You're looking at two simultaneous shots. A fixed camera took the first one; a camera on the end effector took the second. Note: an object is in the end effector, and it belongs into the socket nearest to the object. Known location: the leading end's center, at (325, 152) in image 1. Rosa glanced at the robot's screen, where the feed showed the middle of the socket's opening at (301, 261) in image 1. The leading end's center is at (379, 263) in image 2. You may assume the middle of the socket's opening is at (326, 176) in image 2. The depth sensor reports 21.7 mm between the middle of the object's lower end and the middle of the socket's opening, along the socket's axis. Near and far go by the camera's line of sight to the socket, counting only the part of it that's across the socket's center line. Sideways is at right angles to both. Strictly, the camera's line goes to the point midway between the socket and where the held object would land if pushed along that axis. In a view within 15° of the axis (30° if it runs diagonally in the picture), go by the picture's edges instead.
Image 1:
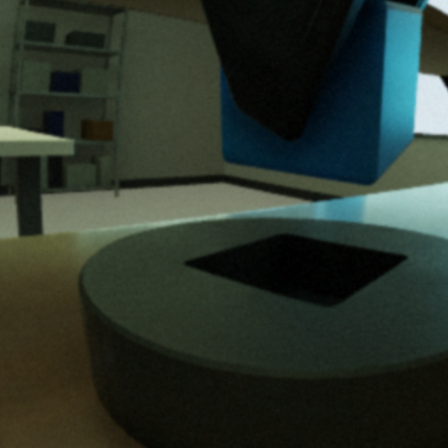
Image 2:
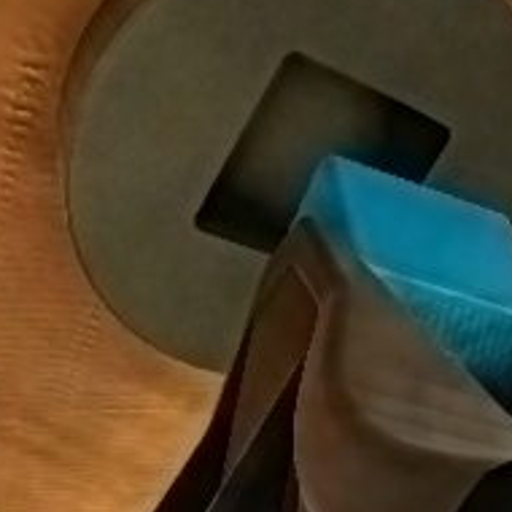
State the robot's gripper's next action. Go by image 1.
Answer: Swing the object's back end 13 degrees further from the camera, pivoting on its leading end. Twist it 8 degrees clockwise, as seen from its back end. Move the object 4 mm to the left. Then guide it straight in.
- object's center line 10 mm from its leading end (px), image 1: (326, 101)
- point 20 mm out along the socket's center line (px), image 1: (305, 160)
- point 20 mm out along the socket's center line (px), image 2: (372, 236)
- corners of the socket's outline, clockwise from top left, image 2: (289, 47), (455, 130), (356, 285), (189, 227)
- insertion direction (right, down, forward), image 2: [-0.32, -0.56, 0.76]
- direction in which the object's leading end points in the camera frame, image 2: [-0.10, -0.57, 0.82]
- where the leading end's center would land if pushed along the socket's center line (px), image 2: (329, 196)
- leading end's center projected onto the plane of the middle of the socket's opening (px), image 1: (320, 261)
